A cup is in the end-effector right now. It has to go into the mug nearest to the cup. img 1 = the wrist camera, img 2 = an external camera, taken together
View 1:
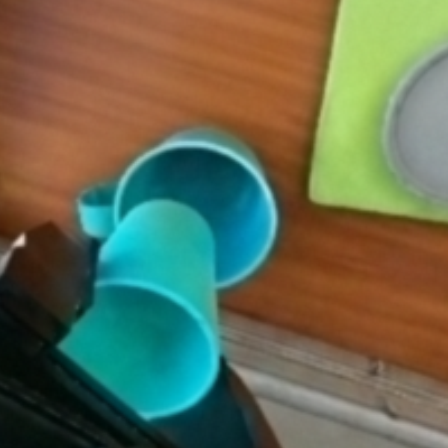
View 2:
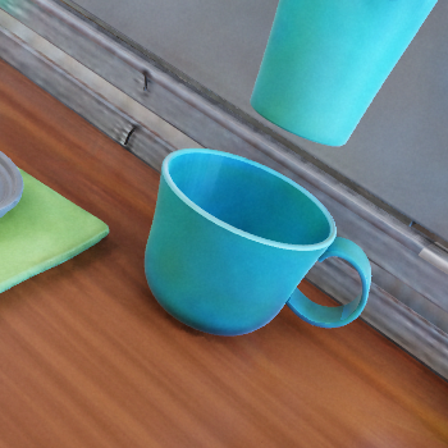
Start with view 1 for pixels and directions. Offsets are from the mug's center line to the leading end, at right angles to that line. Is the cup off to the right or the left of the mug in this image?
The left
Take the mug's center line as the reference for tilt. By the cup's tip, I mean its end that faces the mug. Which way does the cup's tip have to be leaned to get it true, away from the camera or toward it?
Away
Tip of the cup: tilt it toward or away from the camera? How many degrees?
Away, 2.7°
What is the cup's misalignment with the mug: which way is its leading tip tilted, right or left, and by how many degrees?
Left, 1.7 degrees
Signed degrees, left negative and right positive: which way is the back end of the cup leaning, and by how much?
+1.7°
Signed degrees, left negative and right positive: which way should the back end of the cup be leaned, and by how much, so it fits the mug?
-1.7°
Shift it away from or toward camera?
Away
